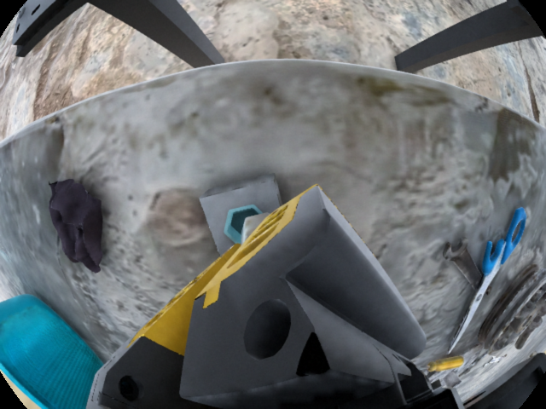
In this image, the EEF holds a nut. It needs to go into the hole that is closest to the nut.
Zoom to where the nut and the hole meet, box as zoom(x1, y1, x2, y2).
zoom(210, 140, 350, 280)
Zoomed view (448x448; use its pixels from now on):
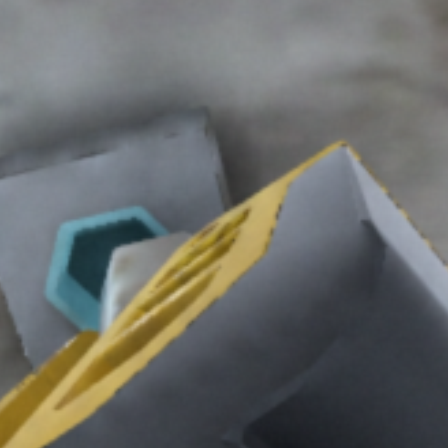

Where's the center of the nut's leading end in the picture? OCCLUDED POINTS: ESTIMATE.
(166, 284)

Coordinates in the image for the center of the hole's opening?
(119, 280)

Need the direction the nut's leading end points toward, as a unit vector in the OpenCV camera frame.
[-0.10, -0.58, 0.81]

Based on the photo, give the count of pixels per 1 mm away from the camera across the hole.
5.9

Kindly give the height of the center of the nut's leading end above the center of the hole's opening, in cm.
0.52 cm

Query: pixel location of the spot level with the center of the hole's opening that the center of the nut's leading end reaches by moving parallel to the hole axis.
(168, 270)

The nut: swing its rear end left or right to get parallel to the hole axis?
left

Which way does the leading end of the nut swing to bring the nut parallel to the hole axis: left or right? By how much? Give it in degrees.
right, 11°

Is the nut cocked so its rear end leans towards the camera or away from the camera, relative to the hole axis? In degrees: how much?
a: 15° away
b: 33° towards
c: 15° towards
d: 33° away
a

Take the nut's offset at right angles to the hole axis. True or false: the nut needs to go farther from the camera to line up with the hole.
True

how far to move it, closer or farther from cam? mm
farther, 3.5 mm
